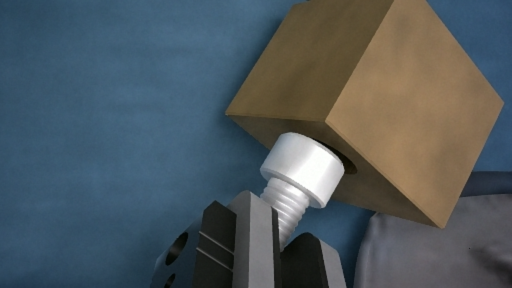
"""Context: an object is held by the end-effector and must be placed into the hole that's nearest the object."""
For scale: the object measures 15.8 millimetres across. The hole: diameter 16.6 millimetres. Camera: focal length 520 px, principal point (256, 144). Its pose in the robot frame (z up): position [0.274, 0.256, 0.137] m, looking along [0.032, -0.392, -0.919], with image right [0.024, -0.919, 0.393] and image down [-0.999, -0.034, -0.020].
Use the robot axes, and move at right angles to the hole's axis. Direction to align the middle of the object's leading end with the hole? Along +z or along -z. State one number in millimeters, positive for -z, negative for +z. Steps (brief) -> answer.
Move right ≈ 2.7 mm, along [-0.47, -0.77, 0.43]
Move to the far side ≈ 8.9 mm, along [-0.23, -0.37, -0.90]
z: 2.7 × 0.43 + 8.9 × -0.9 = -6.8 mm
Answer: +6.8

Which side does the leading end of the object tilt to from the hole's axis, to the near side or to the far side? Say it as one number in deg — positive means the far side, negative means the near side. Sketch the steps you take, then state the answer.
If it were straight, the object would be seen about 74° from end-on
It's seen about 74° from end-on
Its tail end leans 74 - 74 = 0°
Answer: 0

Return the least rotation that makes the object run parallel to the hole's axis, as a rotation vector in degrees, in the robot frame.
[0, 0, 0]

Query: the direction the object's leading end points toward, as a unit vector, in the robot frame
[0.85, -0.53, 0.01]

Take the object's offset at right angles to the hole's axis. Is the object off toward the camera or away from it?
toward

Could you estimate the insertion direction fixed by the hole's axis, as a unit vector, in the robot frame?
[0.85, -0.53, 0.00]
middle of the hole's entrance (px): (324, 155)
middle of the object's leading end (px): (313, 150)
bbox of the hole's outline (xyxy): [293, 135, 357, 174]
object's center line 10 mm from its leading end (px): (290, 189)
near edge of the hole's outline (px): (330, 146)
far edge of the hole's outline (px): (319, 163)
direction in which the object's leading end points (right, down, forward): [0.51, -0.83, 0.23]
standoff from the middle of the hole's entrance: 2.9 mm
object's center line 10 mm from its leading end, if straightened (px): (291, 190)
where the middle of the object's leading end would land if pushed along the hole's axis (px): (320, 139)
